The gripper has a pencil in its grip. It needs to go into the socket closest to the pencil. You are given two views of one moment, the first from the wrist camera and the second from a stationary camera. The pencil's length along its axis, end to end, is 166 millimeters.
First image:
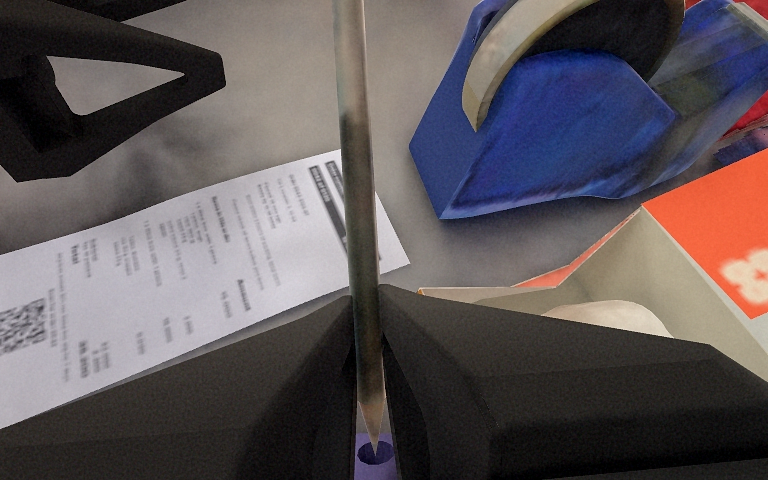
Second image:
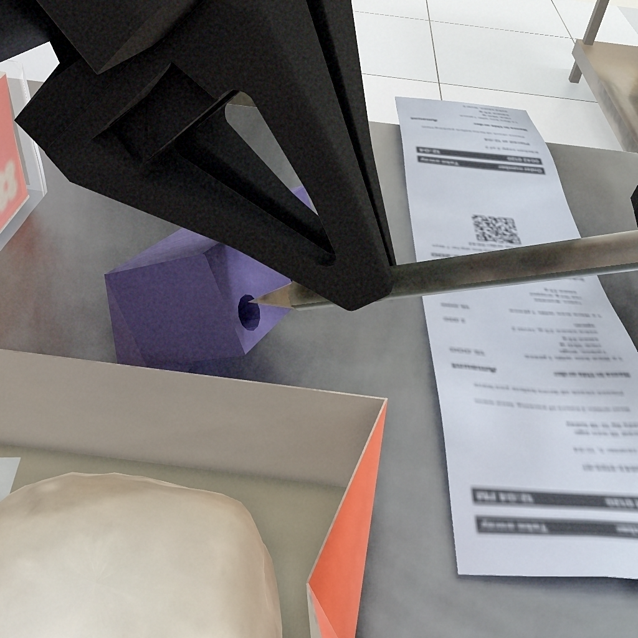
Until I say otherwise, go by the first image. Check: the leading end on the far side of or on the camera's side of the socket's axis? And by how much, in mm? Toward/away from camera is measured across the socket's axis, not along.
Camera's side, 3.4 mm
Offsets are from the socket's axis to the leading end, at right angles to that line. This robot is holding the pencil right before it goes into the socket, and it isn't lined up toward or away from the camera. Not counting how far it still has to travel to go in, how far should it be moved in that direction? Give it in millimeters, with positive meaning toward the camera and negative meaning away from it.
-3.4 mm
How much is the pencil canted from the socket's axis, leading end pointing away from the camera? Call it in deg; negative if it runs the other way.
-1
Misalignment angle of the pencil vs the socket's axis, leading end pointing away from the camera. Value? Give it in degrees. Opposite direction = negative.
-1
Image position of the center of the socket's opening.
(375, 452)
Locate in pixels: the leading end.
(375, 456)
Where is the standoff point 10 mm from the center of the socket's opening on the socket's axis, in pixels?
(373, 417)
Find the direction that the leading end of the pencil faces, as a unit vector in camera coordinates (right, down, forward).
[0.06, 1.00, 0.03]
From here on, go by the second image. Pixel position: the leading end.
(247, 302)
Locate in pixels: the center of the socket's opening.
(249, 312)
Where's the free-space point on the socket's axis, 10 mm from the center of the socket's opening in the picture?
(278, 308)
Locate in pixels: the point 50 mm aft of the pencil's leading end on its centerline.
(412, 280)
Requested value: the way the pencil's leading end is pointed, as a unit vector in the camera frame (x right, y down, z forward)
[-0.86, 0.10, 0.50]
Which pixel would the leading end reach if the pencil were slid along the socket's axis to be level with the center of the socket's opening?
(244, 302)
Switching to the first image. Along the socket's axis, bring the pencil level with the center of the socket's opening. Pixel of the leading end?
(375, 460)
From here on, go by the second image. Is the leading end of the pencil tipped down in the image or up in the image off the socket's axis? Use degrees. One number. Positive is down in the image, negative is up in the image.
-1
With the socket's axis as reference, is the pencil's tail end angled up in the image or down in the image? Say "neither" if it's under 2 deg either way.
neither
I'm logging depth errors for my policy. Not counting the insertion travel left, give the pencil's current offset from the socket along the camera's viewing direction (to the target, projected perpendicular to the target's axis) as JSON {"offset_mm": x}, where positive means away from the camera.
{"offset_mm": -1.5}
